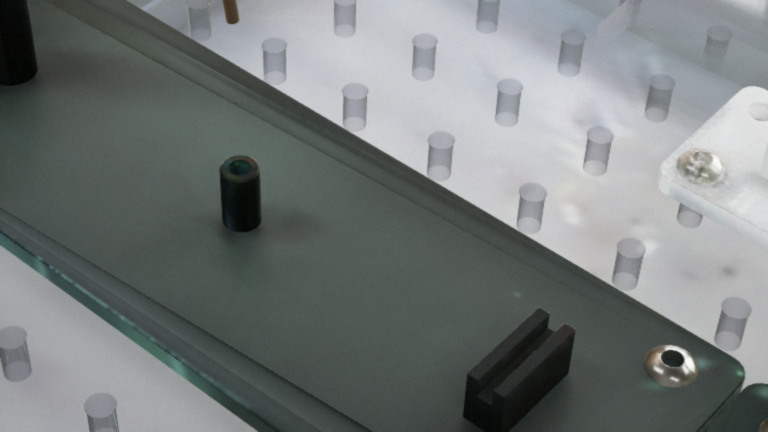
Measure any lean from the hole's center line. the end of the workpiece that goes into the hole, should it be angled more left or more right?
left

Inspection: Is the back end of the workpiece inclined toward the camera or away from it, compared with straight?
The back end is inclined 10° away from the camera.

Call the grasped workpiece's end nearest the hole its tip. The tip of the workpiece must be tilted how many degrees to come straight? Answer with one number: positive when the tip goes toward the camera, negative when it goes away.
-10°

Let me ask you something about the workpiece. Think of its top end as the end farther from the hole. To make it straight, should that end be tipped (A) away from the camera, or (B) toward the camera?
B

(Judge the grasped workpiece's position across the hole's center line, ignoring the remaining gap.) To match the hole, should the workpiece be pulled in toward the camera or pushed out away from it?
Pulled in
